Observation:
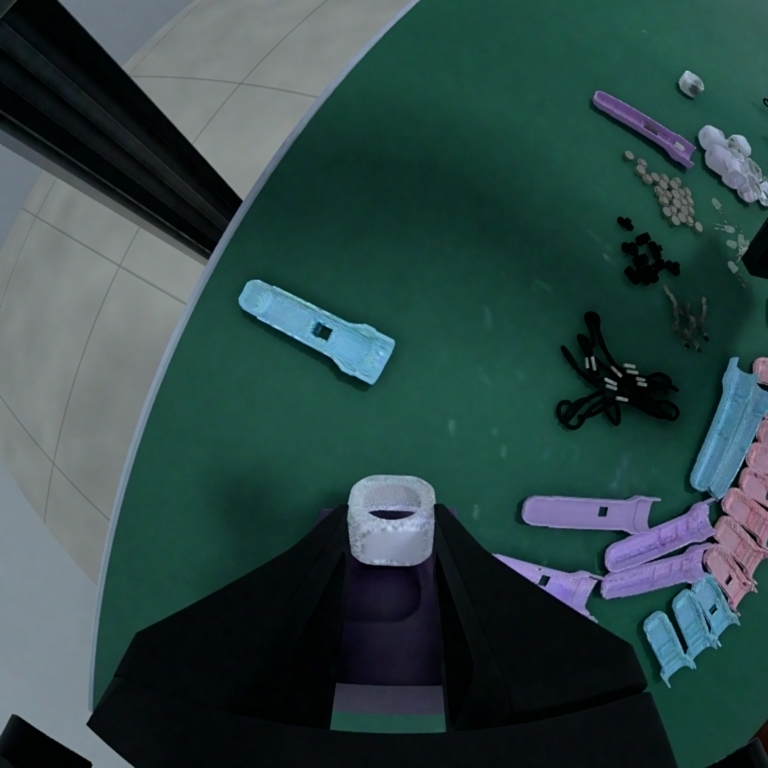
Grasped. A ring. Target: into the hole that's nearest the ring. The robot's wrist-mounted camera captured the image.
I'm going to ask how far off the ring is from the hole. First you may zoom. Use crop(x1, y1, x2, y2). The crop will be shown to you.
crop(300, 490, 500, 690)
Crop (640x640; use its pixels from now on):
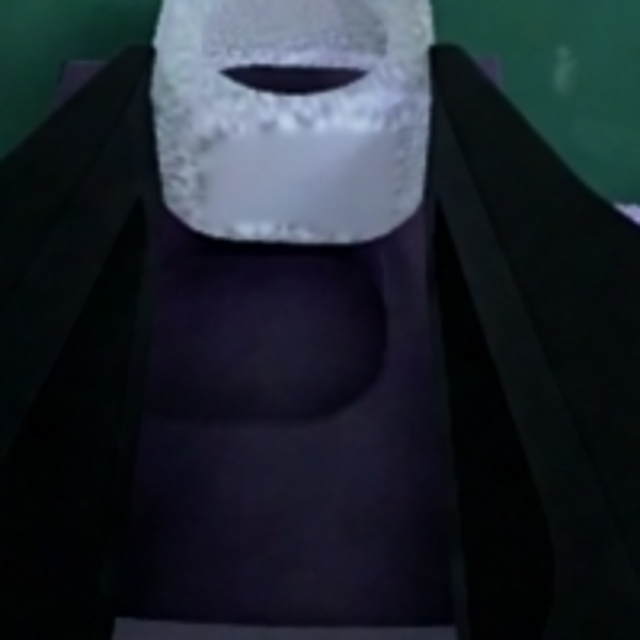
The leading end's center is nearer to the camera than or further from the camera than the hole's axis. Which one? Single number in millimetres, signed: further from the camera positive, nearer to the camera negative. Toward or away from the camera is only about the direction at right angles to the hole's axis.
+8.9
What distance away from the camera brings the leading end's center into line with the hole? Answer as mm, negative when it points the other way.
-8.9
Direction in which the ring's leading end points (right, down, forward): [0.01, 0.92, 0.39]
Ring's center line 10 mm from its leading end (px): (294, 72)
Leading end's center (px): (294, 143)
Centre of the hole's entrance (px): (245, 306)
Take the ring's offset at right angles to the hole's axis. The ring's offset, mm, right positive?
6.9 mm
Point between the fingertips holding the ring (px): (293, 95)
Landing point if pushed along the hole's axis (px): (302, 236)
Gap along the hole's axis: 15.3 mm
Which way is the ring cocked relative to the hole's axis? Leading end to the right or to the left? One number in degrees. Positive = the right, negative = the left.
-3.7
